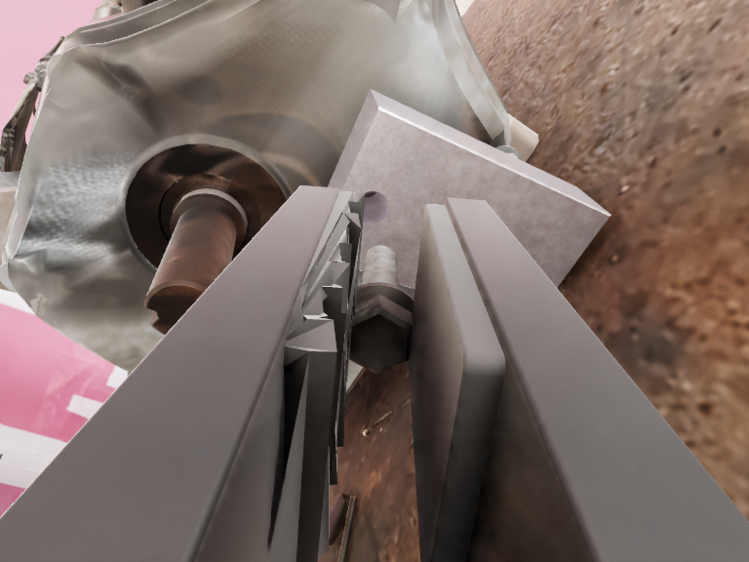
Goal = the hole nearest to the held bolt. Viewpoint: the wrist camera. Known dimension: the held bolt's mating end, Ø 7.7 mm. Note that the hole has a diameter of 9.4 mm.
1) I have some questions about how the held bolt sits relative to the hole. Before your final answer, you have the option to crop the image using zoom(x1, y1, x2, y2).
zoom(250, 160, 460, 370)
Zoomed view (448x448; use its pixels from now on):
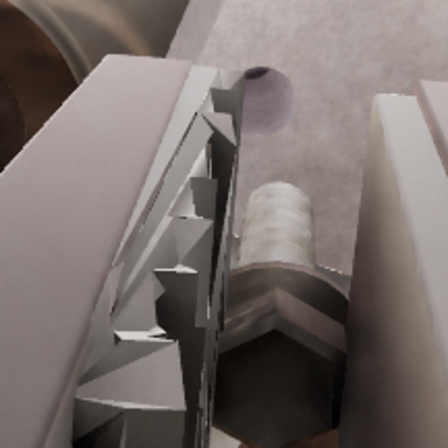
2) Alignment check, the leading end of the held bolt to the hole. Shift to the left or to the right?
Right
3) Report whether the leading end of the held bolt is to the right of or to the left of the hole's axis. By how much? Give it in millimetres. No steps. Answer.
Left, 1 mm
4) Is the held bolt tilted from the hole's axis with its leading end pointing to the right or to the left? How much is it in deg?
Right, 5°
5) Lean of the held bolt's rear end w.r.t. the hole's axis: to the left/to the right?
Left
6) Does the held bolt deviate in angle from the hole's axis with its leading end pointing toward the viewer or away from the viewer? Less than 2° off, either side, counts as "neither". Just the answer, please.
Away
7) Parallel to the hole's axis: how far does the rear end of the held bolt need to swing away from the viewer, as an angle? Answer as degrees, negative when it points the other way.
9
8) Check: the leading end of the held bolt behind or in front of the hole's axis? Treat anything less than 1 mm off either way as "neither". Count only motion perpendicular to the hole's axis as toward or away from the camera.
Behind
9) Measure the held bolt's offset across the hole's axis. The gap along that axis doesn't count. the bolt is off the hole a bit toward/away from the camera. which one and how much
away, 3 mm
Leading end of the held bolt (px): [278, 215]
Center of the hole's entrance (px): [259, 102]
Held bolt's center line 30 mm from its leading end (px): [273, 346]
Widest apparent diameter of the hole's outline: 75 px
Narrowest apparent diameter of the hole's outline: 69 px
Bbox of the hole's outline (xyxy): [222, 66, 296, 136]
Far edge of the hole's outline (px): [267, 135]
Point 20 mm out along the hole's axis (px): [276, 174]
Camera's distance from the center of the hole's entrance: 13.6 cm
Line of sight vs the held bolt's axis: 21°
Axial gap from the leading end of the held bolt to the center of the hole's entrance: 24 mm
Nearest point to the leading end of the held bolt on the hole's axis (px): [281, 191]
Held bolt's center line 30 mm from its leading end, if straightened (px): [316, 388]
